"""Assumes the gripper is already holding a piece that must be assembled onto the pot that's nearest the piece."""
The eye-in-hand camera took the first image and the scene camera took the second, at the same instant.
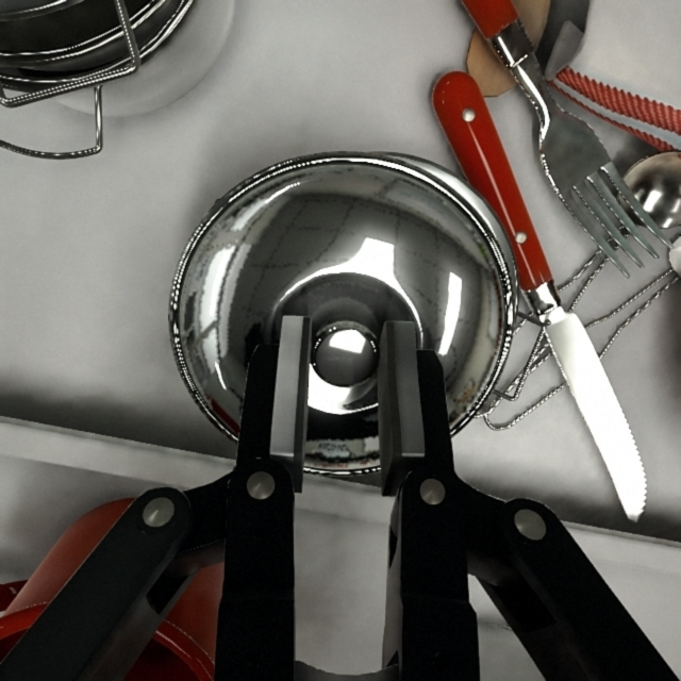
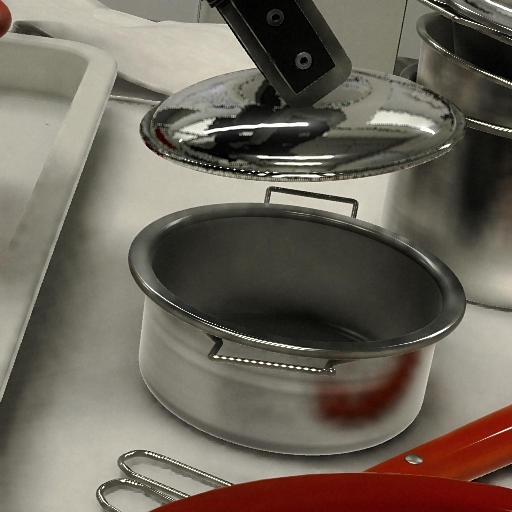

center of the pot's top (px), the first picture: (378, 303)
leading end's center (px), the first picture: (342, 329)
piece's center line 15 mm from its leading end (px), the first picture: (344, 351)
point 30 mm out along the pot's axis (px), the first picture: (392, 320)
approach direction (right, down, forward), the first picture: [-0.07, -0.23, 0.97]
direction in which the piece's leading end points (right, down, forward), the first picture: [-0.03, -0.38, 0.92]
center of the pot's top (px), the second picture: (298, 267)
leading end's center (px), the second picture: (302, 126)
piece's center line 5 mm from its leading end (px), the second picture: (302, 110)
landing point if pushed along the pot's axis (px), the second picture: (283, 245)
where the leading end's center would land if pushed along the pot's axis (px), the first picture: (334, 306)
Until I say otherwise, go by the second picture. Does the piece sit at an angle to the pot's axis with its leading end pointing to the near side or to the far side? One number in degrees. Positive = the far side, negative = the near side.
1
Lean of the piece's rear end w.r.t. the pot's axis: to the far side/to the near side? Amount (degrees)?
near side, 1 degree
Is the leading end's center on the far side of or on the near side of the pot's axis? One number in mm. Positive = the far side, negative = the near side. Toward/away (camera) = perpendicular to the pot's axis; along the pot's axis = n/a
14.1
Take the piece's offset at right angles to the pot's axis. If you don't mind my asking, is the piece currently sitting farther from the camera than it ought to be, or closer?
farther
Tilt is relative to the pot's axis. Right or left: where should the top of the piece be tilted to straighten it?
right
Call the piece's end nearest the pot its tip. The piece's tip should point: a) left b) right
a
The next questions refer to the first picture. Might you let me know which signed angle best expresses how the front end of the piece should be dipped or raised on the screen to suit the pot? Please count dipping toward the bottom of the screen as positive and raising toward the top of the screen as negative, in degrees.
+9°
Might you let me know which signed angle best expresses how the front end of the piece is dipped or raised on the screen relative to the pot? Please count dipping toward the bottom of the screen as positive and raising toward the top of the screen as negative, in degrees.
-9°
